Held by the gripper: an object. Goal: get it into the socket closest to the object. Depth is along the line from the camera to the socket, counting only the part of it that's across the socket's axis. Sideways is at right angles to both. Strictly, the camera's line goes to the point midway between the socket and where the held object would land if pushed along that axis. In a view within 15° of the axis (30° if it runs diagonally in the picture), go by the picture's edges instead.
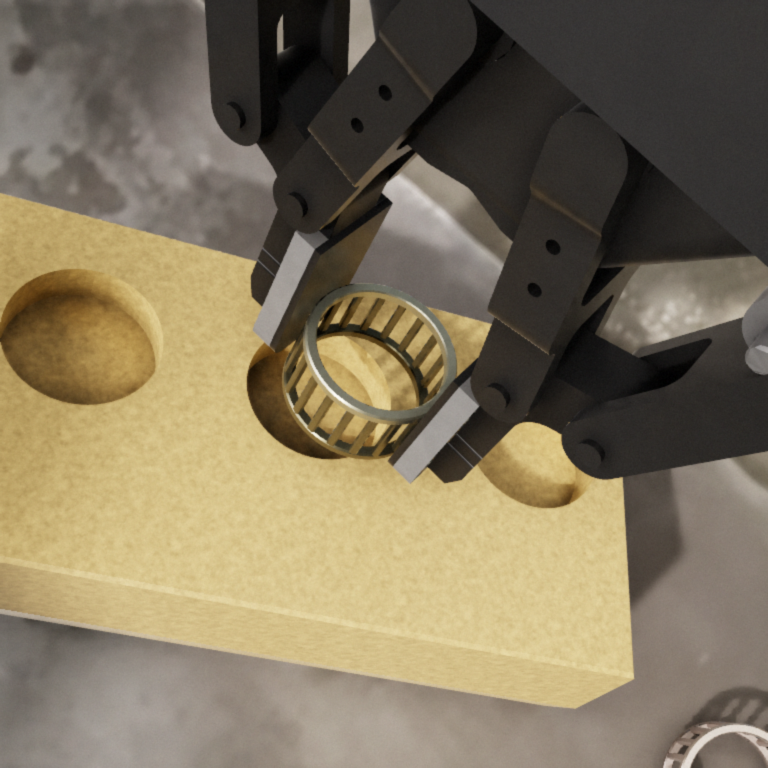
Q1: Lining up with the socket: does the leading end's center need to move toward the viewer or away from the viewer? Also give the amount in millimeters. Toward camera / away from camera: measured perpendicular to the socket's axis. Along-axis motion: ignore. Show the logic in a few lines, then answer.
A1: Leading end at (355,391), socket at (320,391)
Gap along the axis ≈ 16.4 mm
Pushed straight in, it lands at (332,425)
Its miss has a component of 22.3 px toward the viewer
Scale that way ≈ 3.6 px/mm
Offset = 22.3 / 3.6 = 6.2 mm
So: 6.2 mm away

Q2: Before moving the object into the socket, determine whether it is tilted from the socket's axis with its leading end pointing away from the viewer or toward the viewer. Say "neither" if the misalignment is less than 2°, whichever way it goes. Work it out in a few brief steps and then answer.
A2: If it were straight, the object would be seen about 35° from end-on
It's seen about 36° from end-on
Its tail end leans 36 - 35 = 1° away from the viewer, so its leading end points toward the viewer
So: neither

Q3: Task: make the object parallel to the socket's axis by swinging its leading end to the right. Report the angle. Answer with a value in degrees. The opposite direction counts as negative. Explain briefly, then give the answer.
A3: Leading end at (355,391)
10 mm back along its center line: (370,368)
If it were straight, that would be at (369,369)
The difference has a component of 0.0 px to the right
At about 4.73 px/mm, that's 0.0 / 4.73 = 0.0 mm
Its tail end leans asin(0.0 / 10) = 0° that way
So: 0

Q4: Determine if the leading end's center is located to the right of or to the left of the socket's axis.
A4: right
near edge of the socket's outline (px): (285,446)
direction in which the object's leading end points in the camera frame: [-0.34, 0.50, 0.80]
